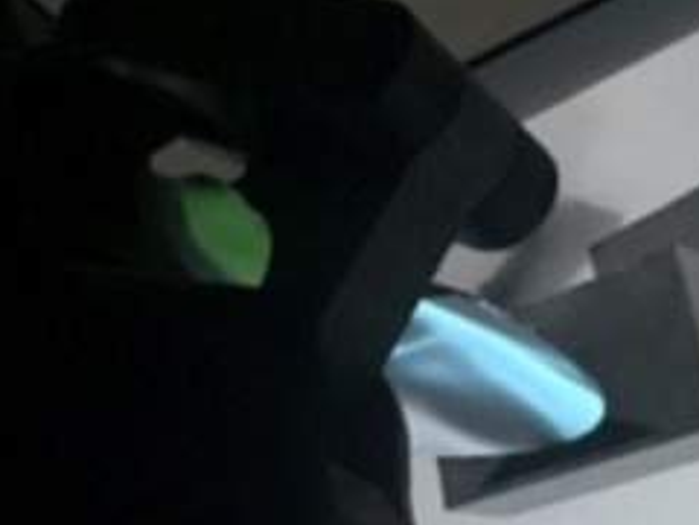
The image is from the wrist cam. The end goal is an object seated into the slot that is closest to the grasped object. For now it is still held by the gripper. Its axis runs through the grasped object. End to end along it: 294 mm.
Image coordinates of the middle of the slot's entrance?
(562, 445)
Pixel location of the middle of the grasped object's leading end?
(552, 442)
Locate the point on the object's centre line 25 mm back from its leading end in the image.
(516, 422)
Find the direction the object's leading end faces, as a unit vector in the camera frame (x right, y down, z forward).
[0.54, 0.46, 0.71]
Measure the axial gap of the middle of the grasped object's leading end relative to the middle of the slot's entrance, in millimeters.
2.4
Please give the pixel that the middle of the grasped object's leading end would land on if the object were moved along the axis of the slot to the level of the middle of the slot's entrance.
(557, 443)
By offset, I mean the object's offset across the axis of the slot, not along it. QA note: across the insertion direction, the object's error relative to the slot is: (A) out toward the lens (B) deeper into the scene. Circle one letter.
B
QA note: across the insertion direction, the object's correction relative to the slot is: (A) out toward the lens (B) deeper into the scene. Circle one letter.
A
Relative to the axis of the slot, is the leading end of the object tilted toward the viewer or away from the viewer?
away
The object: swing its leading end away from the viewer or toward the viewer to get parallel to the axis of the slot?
toward
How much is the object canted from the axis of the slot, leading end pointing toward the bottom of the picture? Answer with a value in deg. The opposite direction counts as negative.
9
